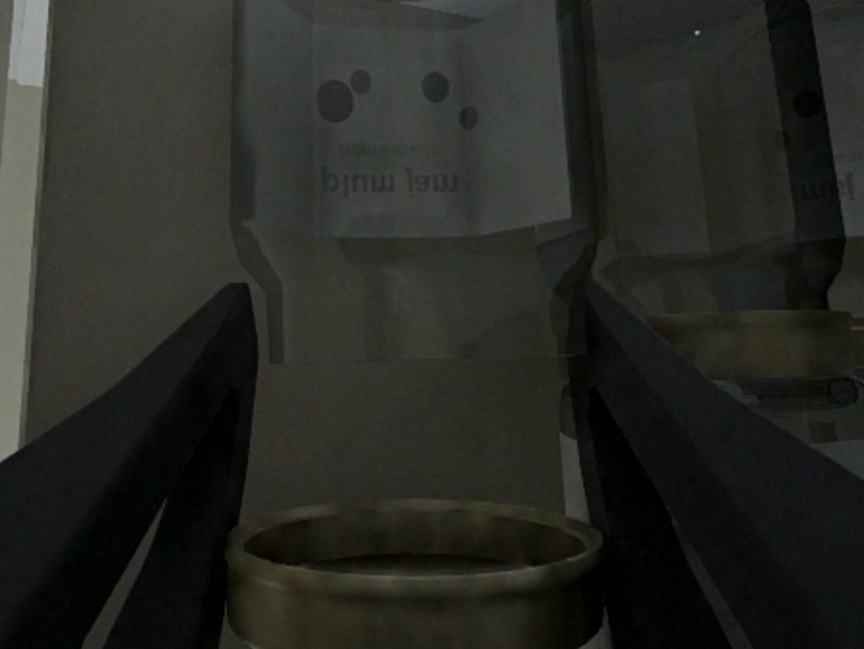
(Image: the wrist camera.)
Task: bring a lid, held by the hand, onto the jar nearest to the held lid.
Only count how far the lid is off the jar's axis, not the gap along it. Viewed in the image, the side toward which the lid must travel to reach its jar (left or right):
Right
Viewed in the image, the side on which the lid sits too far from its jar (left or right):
Left
